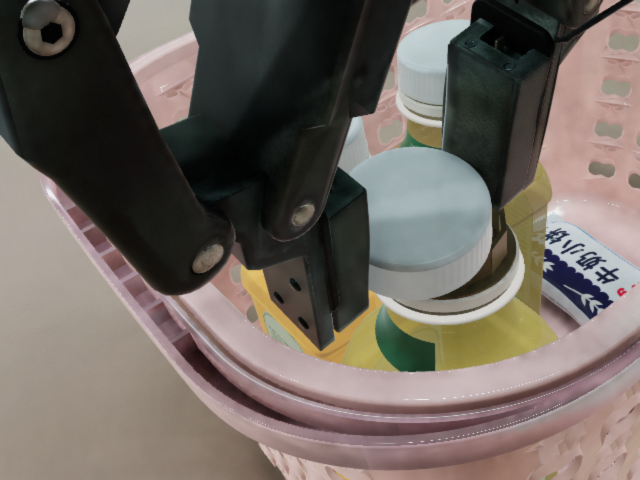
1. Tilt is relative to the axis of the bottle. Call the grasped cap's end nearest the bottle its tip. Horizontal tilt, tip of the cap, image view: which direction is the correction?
Right
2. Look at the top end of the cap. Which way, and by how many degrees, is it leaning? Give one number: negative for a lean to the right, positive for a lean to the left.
-2°
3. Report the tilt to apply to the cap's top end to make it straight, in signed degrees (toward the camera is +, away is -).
-12°
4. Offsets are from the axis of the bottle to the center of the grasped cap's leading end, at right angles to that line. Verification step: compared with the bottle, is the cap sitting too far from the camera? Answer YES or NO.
NO
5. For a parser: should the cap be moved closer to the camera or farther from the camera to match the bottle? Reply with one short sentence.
It should be moved farther from the camera.
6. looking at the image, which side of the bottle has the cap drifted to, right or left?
left
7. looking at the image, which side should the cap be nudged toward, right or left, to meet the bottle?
right
